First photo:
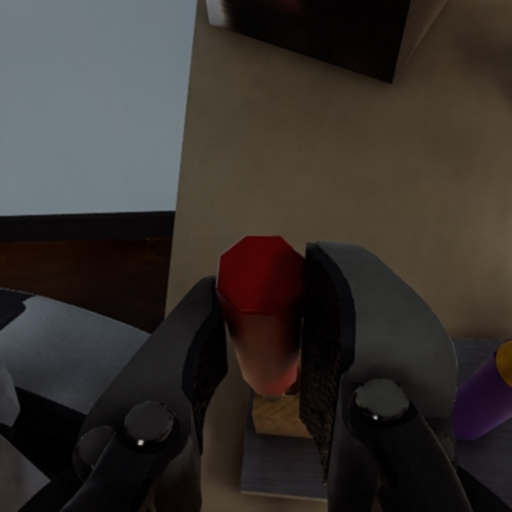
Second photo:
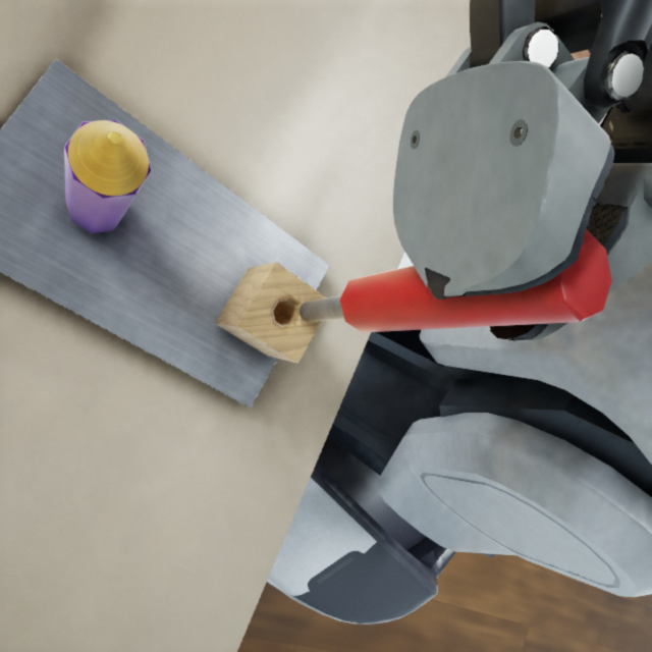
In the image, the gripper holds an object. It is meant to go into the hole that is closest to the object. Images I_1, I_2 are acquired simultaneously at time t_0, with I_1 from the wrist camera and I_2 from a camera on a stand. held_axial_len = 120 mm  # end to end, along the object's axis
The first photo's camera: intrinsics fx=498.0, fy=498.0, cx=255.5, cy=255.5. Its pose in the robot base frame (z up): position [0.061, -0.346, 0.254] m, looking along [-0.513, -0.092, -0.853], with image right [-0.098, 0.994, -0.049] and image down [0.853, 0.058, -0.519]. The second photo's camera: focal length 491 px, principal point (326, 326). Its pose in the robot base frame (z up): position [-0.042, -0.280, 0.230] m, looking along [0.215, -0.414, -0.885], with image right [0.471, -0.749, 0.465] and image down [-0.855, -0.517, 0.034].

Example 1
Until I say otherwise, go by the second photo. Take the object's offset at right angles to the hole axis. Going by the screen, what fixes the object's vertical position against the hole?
Bring it lower
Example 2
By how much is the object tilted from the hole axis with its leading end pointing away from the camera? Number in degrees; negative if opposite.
-2
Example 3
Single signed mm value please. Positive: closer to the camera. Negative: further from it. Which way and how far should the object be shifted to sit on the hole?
8.9
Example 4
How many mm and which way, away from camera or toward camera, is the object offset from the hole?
8.9 mm away from the camera.
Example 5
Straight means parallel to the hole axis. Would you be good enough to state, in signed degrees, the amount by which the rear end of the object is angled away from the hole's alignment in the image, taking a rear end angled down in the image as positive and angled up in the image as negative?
-4°
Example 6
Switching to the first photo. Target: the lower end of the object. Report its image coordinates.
(272, 392)
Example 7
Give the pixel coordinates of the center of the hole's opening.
(290, 382)
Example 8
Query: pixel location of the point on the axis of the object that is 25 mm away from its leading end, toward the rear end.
(271, 378)
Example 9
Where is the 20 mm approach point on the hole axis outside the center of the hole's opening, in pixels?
(291, 366)
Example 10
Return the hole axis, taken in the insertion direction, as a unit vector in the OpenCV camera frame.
[0.05, 0.52, 0.85]
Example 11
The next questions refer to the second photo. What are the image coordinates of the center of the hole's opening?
(287, 313)
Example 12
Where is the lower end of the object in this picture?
(308, 311)
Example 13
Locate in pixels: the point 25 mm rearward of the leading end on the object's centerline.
(339, 307)
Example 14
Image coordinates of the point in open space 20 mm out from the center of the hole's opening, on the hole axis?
(308, 313)
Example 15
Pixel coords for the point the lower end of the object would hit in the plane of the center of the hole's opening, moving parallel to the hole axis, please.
(307, 311)
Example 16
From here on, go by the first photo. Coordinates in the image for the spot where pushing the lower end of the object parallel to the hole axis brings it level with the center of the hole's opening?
(272, 392)
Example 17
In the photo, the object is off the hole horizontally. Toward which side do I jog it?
The right side
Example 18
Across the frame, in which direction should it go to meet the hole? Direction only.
right
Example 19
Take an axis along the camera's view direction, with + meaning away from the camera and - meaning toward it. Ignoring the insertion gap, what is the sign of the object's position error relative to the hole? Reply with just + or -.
-
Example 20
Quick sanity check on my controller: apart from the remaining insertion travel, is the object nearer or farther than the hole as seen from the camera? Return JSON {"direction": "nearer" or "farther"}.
{"direction": "nearer"}
